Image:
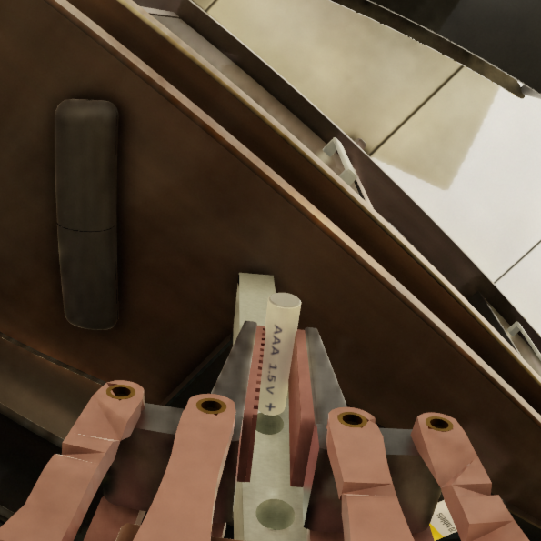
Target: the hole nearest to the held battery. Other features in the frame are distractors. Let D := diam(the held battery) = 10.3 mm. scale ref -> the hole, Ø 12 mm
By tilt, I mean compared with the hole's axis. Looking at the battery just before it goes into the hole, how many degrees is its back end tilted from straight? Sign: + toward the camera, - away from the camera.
-3°

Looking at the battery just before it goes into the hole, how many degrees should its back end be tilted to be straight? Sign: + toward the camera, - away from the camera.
+3°

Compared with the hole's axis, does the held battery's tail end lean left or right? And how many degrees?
Left, 1°

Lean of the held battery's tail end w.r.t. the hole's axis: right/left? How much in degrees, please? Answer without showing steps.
Left, 1°

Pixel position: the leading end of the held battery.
(269, 409)

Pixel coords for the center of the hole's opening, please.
(267, 422)

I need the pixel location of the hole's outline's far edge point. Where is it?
(269, 412)

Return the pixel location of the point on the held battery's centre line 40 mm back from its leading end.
(283, 310)

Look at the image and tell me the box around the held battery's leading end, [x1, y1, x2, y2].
[255, 400, 284, 418]

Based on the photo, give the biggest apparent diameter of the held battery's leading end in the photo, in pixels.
29 px

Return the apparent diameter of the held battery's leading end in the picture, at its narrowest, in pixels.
18 px

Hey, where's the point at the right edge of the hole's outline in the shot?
(284, 425)

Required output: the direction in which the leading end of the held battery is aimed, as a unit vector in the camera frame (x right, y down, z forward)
[-0.12, 0.93, 0.35]

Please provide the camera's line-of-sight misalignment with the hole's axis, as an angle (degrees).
46°

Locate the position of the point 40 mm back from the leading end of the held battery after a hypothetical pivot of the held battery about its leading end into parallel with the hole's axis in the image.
(285, 315)

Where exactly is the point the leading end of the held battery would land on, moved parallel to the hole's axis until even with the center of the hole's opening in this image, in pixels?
(267, 425)

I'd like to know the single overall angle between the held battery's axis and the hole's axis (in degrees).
4°
